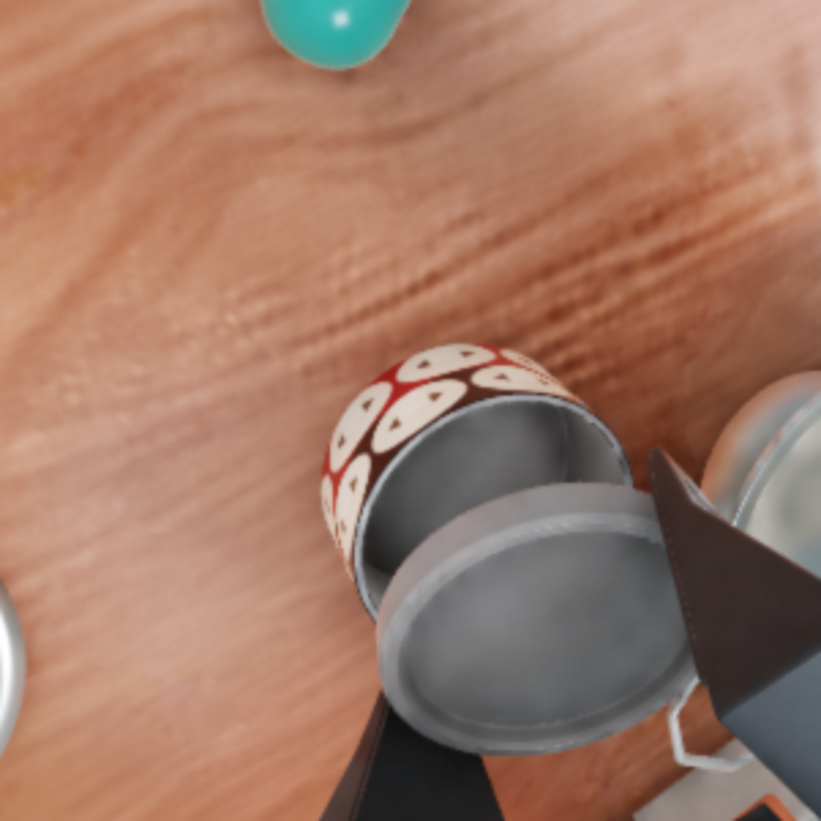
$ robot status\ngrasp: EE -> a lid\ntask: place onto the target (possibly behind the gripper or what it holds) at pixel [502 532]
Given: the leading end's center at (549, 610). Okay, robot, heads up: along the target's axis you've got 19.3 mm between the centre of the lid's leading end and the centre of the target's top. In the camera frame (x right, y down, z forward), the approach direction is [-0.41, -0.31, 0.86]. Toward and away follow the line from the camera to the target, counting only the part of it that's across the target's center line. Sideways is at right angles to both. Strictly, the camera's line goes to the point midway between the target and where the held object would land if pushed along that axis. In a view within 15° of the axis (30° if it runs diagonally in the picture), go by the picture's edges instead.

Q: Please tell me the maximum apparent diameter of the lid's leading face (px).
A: 345
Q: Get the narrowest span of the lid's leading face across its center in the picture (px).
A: 226
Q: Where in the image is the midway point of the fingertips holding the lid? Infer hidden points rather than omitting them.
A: (546, 563)
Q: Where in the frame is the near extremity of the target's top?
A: (424, 426)
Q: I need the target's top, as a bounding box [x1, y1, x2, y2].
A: [352, 391, 634, 663]
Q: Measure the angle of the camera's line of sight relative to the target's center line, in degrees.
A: 37
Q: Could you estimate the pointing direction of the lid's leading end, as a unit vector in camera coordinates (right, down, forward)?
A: [-0.21, -0.54, 0.81]
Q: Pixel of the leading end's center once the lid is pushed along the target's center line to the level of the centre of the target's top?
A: (512, 559)
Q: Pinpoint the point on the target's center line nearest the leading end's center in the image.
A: (538, 581)
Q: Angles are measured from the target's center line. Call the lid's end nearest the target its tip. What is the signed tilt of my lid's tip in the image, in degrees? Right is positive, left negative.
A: 17°
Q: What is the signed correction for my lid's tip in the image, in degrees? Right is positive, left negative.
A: -17°
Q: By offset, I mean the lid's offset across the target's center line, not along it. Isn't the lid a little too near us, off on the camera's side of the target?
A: No
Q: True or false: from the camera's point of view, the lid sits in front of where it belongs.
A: False
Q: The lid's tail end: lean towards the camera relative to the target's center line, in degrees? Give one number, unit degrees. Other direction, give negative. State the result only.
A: -7
